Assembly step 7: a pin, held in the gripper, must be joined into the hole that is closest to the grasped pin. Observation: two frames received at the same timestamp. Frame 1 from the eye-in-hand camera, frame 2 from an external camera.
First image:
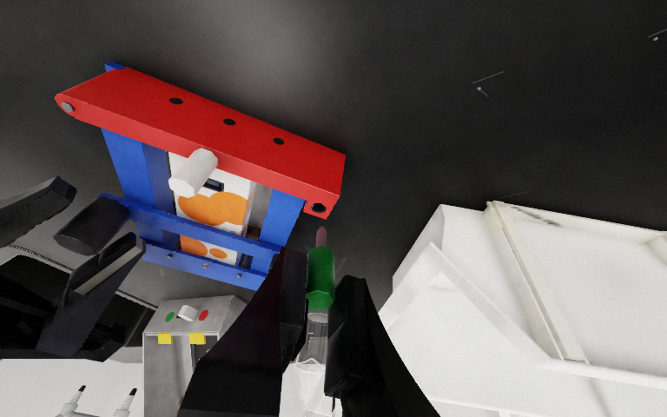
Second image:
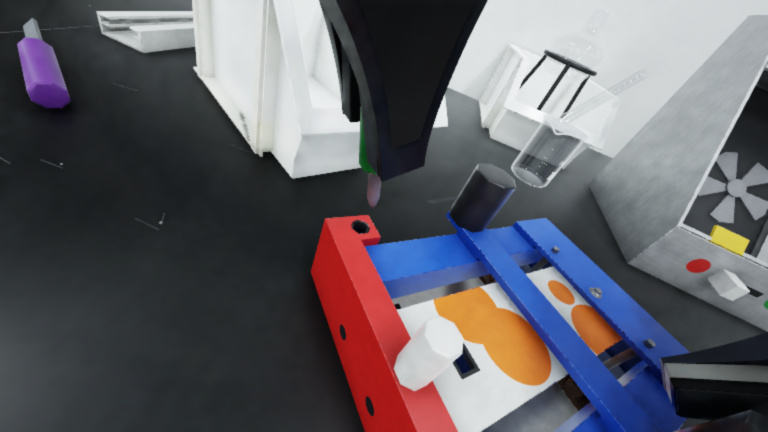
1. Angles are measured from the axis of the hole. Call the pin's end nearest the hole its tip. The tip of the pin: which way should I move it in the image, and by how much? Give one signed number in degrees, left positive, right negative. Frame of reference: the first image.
-5°
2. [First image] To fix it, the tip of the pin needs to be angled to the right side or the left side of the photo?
It needs to be angled to the right side.
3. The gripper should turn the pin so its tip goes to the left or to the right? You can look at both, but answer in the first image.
So the tip goes to the right.
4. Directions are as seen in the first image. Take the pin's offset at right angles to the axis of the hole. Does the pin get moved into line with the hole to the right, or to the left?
left
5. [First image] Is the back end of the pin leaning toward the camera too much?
Yes
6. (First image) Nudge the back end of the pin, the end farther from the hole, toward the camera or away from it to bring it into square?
Away from it
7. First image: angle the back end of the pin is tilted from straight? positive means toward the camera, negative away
+13°
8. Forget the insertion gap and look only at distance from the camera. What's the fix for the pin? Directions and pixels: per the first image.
Move it toward the camera.
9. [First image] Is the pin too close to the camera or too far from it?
Too far
